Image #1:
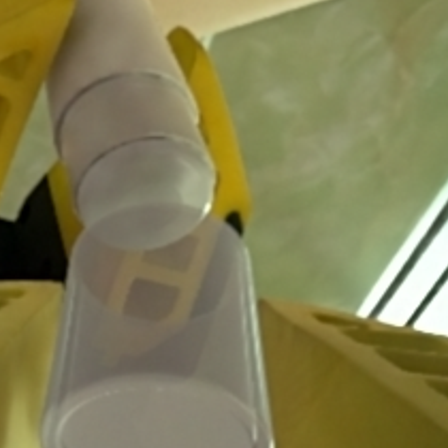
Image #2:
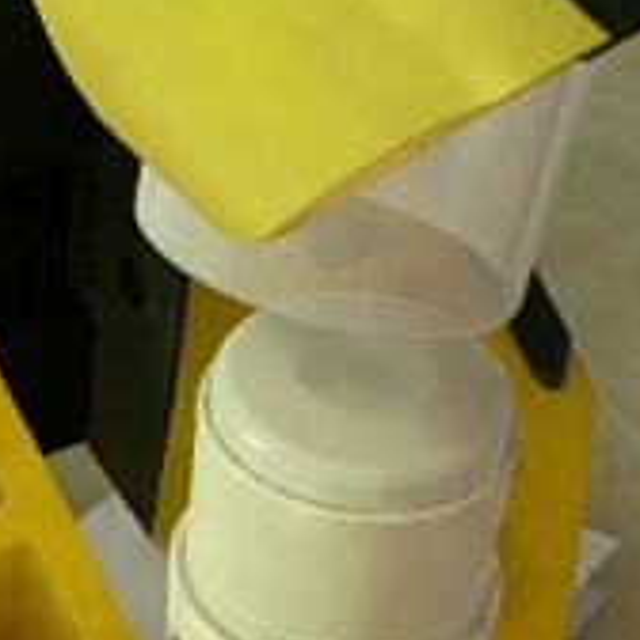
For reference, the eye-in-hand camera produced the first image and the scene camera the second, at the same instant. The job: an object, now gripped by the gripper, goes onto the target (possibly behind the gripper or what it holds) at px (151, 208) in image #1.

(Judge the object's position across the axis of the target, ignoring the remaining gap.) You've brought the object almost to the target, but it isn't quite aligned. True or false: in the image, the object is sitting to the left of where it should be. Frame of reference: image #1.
True

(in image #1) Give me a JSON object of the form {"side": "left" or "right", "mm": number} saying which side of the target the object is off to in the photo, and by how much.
{"side": "left", "mm": 1.4}

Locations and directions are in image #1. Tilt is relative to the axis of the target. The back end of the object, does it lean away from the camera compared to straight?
No

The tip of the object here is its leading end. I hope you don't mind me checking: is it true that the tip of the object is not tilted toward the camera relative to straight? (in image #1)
Yes

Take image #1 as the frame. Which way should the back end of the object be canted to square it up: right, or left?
It should be canted right.

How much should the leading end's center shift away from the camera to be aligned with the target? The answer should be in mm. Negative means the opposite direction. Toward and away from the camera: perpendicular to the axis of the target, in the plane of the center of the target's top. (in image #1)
-3.4

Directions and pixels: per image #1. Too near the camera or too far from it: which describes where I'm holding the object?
Too far from it.
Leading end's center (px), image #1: (160, 266)
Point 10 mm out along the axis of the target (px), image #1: (168, 260)
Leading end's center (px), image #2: (331, 252)
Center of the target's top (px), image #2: (365, 369)
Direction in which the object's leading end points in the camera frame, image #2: [-0.25, 0.81, 0.52]
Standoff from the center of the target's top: 7.9 mm
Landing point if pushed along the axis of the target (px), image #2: (320, 347)
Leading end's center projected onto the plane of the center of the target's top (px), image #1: (147, 226)
